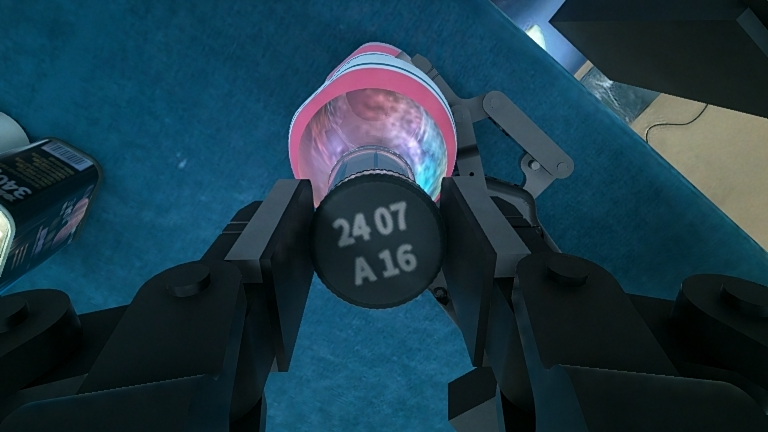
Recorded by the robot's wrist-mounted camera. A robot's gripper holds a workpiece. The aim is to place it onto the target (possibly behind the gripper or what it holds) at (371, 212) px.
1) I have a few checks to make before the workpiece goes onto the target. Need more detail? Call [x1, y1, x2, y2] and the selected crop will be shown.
[310, 140, 500, 330]
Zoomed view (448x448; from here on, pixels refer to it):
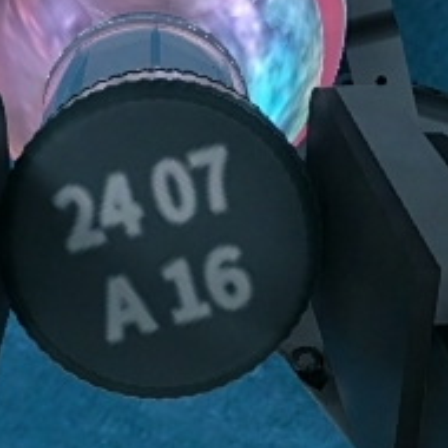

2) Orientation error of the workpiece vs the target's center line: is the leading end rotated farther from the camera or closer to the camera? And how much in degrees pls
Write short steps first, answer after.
If it were straight, the workpiece would be seen about 28° from end-on
It's seen about 10° from end-on
Its tail end leans 28 - 10 = 18° closer to the camera, so its leading end points farther from the camera
So: 18° farther
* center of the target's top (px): (144, 170)
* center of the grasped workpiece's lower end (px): (158, 209)
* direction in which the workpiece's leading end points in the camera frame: [-0.02, -0.15, 0.99]
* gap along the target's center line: 5.6 mm
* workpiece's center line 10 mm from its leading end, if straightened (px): (159, 256)
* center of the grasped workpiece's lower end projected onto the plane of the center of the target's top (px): (158, 186)
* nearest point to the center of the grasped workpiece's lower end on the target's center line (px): (144, 192)
